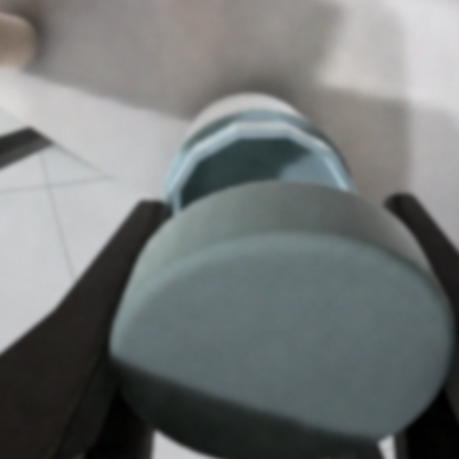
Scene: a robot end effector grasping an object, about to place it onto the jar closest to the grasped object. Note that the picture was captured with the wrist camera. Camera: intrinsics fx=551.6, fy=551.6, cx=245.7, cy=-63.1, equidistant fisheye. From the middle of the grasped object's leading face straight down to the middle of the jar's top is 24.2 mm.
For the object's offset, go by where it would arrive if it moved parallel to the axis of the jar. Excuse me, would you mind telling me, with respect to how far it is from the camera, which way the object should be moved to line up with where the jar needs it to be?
Nearer the camera
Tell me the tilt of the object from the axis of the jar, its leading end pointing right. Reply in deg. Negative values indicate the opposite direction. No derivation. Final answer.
5
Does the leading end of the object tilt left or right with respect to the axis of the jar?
right
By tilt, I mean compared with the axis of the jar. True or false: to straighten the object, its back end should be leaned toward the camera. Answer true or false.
true
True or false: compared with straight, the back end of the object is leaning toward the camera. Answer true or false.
false
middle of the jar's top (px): [263, 222]
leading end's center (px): [280, 303]
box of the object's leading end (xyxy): [133, 176, 424, 398]
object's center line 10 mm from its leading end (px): [283, 347]
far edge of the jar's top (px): [282, 306]
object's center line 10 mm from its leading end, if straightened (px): [288, 335]
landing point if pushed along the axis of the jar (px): [268, 249]
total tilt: 12°
